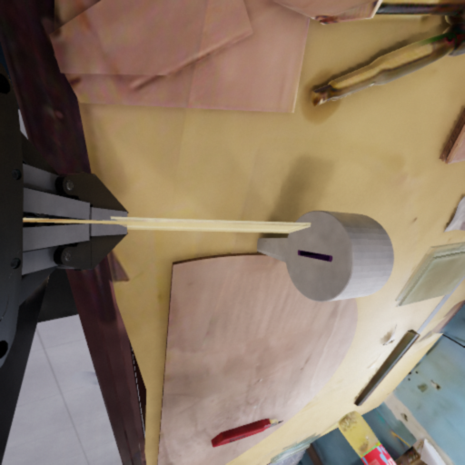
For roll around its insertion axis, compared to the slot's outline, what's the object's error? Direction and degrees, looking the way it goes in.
Counterclockwise 13°
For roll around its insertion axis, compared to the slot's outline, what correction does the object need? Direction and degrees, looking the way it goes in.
Clockwise 13°
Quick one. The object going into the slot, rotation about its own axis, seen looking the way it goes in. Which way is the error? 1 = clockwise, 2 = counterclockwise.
2
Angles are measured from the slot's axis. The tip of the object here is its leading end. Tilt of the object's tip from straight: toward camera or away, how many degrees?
Toward, 11°
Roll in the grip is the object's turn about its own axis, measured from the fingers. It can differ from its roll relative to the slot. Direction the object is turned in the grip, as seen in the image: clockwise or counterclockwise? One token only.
counterclockwise
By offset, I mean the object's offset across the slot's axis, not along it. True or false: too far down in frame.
False
